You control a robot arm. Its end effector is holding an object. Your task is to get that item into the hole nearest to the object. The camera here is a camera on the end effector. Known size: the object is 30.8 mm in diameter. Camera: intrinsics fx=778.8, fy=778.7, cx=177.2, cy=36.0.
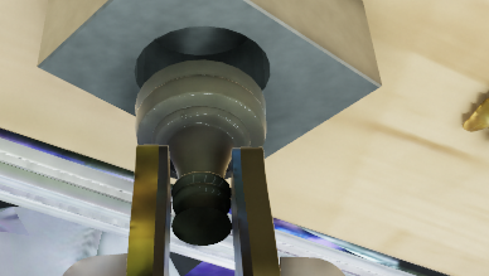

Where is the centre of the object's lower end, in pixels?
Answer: [200, 110]

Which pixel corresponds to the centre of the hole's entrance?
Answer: [202, 73]

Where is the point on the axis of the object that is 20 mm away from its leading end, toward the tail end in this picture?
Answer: [201, 173]

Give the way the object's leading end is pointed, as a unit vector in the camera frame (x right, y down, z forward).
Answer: [0.01, -0.61, 0.79]

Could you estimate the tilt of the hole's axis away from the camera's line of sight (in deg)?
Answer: 49°

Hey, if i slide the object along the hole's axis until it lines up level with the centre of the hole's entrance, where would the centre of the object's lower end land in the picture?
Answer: [199, 86]

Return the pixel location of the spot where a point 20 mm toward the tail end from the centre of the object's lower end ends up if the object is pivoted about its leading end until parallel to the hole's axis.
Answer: [201, 181]

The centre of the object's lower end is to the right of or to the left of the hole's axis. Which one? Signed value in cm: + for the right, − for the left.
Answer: -0.07

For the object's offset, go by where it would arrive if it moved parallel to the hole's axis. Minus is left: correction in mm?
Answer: 0.7 mm

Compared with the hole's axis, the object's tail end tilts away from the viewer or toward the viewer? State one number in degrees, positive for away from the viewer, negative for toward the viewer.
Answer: -9

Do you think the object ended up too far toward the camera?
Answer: No

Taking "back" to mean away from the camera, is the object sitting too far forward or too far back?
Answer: too far back
